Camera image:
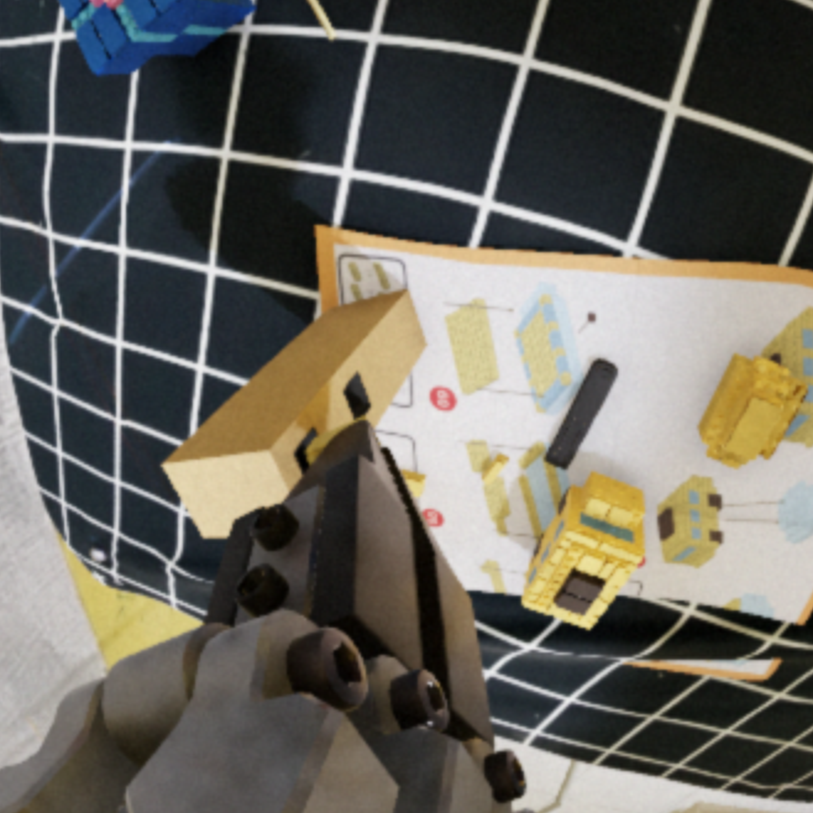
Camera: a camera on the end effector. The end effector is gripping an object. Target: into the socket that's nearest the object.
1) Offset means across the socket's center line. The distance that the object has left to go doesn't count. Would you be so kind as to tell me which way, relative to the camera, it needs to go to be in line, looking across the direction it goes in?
Away from the camera
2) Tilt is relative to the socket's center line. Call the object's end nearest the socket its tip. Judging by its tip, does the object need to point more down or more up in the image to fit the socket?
up
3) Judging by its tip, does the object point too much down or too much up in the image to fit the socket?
down
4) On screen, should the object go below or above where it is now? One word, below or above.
above
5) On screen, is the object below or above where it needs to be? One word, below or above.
below
